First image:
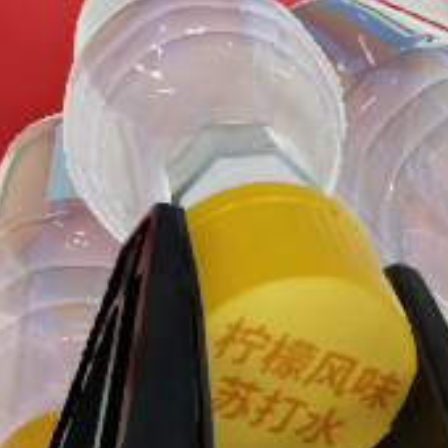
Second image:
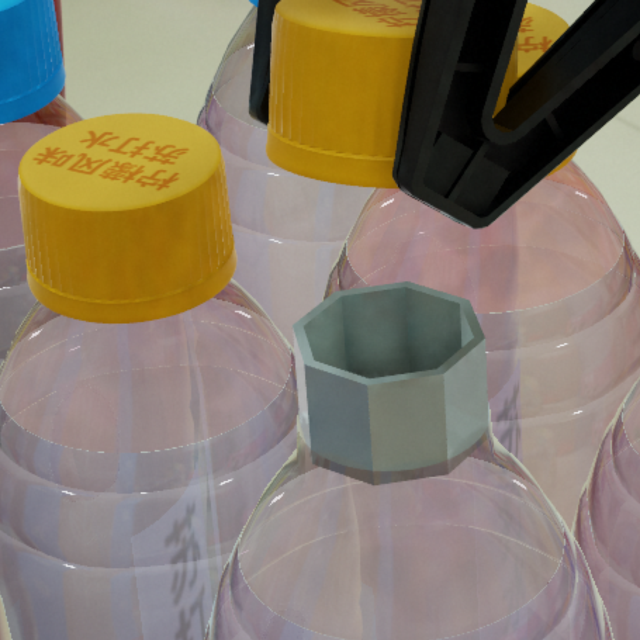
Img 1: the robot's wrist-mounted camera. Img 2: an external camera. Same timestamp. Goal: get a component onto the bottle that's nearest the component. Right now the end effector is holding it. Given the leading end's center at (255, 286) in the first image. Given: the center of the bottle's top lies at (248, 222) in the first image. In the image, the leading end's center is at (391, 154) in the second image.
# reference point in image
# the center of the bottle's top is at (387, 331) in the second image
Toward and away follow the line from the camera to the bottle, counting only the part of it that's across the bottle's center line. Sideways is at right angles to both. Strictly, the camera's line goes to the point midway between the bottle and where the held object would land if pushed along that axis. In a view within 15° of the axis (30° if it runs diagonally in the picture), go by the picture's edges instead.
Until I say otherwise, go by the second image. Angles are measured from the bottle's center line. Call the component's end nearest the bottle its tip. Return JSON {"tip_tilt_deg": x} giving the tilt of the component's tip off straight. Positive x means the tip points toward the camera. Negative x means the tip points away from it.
{"tip_tilt_deg": 13}

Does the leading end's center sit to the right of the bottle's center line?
yes

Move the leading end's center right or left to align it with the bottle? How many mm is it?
left, 2 mm

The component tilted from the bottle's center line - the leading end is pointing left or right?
left

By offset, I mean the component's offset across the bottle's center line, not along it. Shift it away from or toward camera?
Away

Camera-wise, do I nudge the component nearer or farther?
farther
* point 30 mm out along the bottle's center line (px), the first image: (284, 304)
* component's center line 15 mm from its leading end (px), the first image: (284, 366)
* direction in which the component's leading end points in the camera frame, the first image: [-0.18, -0.35, 0.92]
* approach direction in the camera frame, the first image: [-0.12, -0.12, 0.99]
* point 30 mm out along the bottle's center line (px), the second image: (375, 128)
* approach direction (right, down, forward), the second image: [0.06, 0.83, 0.55]
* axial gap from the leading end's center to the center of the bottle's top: 28 mm
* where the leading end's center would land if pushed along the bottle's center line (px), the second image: (401, 344)
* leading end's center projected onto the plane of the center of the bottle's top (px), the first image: (227, 213)
